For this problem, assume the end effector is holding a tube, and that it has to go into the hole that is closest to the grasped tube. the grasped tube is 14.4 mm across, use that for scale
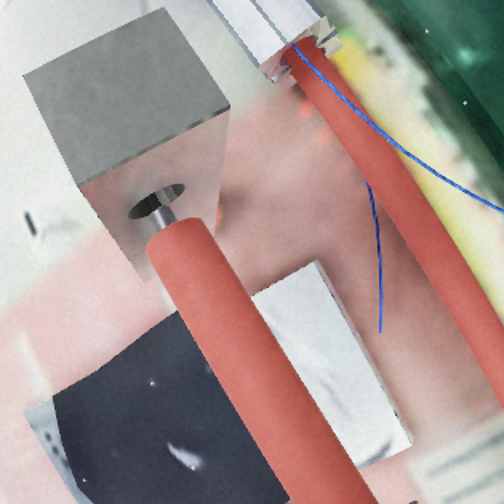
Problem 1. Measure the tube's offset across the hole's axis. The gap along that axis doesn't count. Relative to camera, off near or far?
Near
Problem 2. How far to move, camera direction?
4 mm away from the camera.
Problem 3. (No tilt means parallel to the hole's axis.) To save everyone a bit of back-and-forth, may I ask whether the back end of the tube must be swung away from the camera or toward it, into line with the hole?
Away
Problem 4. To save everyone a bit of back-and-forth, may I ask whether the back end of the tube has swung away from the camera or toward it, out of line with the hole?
Toward
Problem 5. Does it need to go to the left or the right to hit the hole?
right
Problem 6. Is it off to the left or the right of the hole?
left
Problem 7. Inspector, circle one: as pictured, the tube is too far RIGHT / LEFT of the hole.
Left
